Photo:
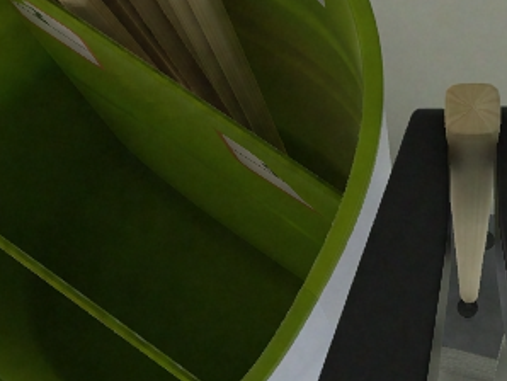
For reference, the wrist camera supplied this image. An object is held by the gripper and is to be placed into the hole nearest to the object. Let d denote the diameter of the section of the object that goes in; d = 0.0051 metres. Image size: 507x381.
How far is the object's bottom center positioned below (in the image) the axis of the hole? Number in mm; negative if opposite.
-2.8
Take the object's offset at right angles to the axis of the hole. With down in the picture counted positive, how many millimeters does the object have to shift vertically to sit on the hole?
2.8 mm
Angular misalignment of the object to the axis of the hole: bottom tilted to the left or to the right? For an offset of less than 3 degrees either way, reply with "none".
none
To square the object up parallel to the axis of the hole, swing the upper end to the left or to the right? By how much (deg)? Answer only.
1 degree right
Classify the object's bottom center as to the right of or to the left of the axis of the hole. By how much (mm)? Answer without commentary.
0.4 mm right
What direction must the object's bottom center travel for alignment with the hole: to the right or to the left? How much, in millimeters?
0.4 mm left
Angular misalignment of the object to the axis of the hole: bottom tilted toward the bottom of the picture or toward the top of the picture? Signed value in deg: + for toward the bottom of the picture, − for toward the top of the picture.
-7
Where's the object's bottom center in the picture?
(469, 294)
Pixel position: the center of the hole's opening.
(467, 307)
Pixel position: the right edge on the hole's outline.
(477, 307)
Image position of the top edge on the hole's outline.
(467, 296)
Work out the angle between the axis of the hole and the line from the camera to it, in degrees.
12
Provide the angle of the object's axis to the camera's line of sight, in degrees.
5
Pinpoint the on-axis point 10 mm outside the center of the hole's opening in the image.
(467, 299)
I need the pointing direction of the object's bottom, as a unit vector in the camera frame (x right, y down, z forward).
[0.01, 0.24, 0.97]
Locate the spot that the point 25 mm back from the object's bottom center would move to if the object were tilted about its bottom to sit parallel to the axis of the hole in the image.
(470, 272)
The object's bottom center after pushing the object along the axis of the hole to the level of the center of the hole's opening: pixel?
(468, 297)
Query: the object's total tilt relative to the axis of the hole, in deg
7
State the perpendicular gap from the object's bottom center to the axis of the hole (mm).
2.8
